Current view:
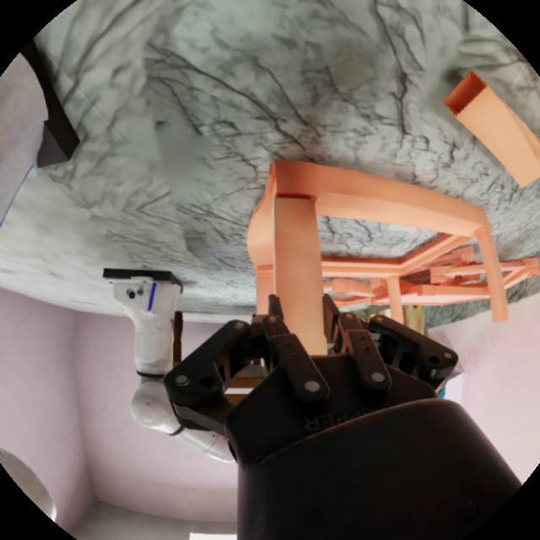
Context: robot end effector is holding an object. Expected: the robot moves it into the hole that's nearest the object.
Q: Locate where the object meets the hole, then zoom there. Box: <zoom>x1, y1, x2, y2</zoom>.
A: <zoom>160, 140, 400, 380</zoom>
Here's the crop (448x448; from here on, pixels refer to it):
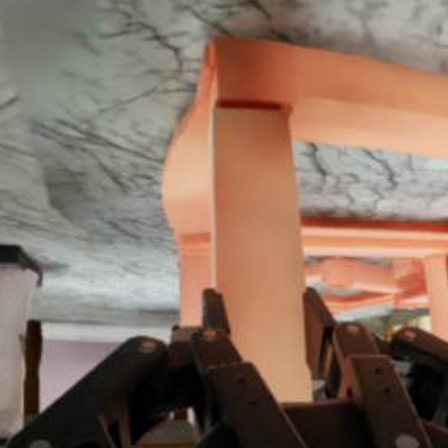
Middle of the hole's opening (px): (254, 114)
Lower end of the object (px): (247, 121)
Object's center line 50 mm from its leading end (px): (254, 218)
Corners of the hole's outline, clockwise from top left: (219, 99), (296, 105), (284, 127), (213, 122)
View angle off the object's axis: 55°
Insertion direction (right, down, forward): [-0.01, -0.96, 0.29]
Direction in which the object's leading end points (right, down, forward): [-0.01, -0.95, 0.32]
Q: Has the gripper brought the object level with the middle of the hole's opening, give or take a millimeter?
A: No
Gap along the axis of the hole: 0.51 cm
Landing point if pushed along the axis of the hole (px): (246, 112)
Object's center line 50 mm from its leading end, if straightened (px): (253, 219)
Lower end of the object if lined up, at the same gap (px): (255, 122)
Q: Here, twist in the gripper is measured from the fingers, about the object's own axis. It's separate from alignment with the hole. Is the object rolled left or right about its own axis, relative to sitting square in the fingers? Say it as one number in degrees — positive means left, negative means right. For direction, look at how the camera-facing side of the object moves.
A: 0
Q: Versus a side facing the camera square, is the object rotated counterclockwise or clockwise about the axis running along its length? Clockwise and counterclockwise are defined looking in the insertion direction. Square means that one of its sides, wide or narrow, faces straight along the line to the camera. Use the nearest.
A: Clockwise
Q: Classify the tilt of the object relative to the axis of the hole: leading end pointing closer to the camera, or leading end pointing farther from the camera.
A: Farther
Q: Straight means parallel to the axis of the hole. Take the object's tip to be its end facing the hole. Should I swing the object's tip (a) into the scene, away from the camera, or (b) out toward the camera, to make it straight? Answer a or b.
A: b
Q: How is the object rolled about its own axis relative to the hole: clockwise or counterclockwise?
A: Counterclockwise
